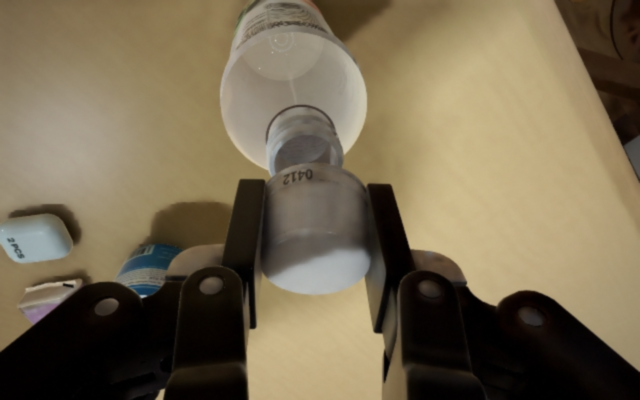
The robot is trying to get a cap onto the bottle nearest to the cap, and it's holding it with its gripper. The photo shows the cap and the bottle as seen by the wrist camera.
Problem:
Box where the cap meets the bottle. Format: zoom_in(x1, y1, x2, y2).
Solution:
zoom_in(190, 90, 440, 340)
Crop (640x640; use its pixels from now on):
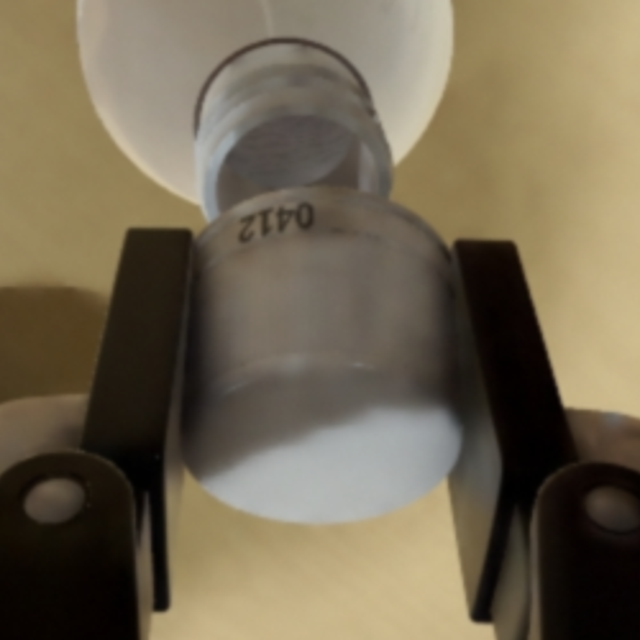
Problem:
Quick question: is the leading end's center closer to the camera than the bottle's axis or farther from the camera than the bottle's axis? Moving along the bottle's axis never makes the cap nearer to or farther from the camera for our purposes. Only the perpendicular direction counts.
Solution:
farther
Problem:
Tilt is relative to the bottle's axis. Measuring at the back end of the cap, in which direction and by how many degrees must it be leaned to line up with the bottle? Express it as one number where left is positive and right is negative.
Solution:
-8°
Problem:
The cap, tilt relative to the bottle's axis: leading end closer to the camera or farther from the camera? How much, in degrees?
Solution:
closer, 13°
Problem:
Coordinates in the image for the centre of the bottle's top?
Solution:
(298, 190)
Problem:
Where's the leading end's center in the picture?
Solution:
(318, 287)
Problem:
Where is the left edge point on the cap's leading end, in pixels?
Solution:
(183, 301)
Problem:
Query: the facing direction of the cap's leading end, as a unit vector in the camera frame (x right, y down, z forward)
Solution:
[-0.02, -0.73, 0.69]
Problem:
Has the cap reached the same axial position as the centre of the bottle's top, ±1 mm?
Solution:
no
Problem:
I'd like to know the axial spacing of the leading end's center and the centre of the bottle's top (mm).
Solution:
20.8 mm
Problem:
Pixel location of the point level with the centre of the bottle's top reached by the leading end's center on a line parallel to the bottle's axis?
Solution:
(301, 203)
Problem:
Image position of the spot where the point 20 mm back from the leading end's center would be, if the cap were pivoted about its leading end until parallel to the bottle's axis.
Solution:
(340, 393)
